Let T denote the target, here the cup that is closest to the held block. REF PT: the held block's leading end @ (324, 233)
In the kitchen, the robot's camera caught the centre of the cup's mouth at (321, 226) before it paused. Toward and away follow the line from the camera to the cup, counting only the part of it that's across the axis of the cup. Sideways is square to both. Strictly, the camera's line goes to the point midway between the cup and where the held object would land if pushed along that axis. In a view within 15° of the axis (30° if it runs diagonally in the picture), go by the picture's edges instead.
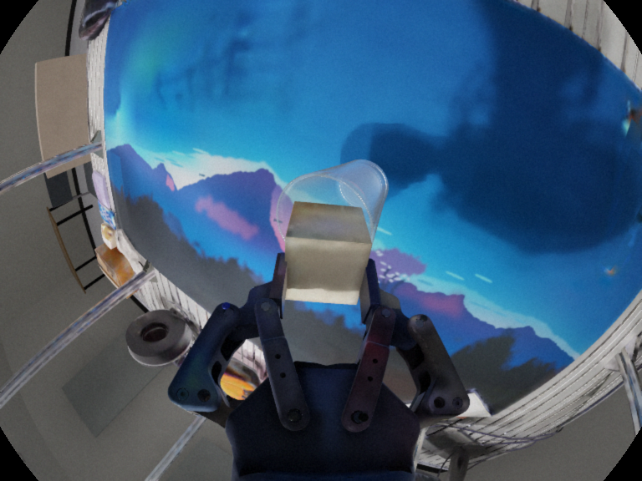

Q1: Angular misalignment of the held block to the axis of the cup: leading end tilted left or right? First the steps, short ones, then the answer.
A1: Leading end at (324, 233)
50 mm back along its center line: (324, 274)
If it were straight, that would be at (293, 267)
The difference has a component of 27.1 px right
At about 1.6 px/mm, that's 27.1 / 1.6 = 16.9 mm
Its rear end leans asin(16.9 / 50) = 20° that way, so its leading end points left
Answer: Left

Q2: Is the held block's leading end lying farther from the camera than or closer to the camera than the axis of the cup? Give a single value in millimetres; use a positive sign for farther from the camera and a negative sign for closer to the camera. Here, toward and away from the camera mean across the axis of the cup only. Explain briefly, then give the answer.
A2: Leading end at (324, 233), cup at (321, 226)
Gap along the axis ≈ 13.0 mm
Pushed straight in, it lands at (331, 226)
Its miss has a component of 6.8 px closer to the camera
Scale that way ≈ 0.99 px/mm
Offset = 6.8 / 0.99 = 6.9 mm
Answer: -6.9

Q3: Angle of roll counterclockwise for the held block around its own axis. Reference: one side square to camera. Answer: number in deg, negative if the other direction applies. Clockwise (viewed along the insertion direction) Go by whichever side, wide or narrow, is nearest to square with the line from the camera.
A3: -6

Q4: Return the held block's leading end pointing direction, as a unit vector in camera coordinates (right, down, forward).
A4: [0.01, -0.53, 0.85]

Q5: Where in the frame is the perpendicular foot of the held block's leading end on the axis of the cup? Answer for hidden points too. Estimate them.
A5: (314, 232)

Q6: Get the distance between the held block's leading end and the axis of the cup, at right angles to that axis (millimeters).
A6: 9.2 mm
